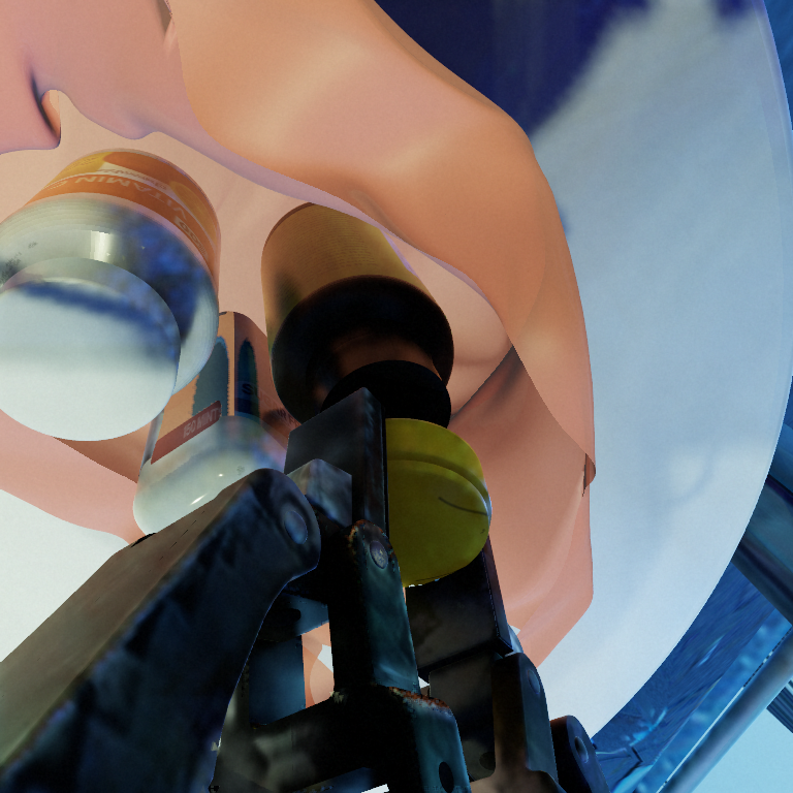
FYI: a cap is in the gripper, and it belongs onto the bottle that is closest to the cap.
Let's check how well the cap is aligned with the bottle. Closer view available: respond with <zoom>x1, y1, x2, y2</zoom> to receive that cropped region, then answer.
<zoom>220, 290, 500, 570</zoom>
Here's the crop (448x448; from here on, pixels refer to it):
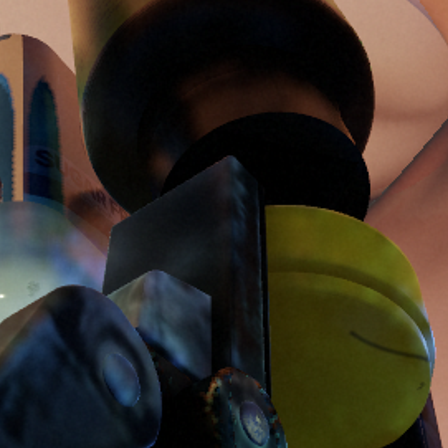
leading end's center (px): (282, 310)
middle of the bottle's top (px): (266, 207)
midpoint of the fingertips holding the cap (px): (278, 289)
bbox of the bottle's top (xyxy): [157, 111, 370, 293]
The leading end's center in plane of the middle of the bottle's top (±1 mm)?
no
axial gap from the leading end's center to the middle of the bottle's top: 9.1 mm
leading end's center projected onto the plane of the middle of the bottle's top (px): (269, 271)
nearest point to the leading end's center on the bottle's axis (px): (280, 244)
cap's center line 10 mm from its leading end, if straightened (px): (299, 358)
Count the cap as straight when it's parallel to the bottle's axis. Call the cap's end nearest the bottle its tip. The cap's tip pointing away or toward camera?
toward
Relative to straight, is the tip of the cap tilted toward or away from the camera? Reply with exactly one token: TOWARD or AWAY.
TOWARD
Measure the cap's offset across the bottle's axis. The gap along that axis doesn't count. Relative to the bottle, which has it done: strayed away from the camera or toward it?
away
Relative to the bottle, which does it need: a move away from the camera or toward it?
toward
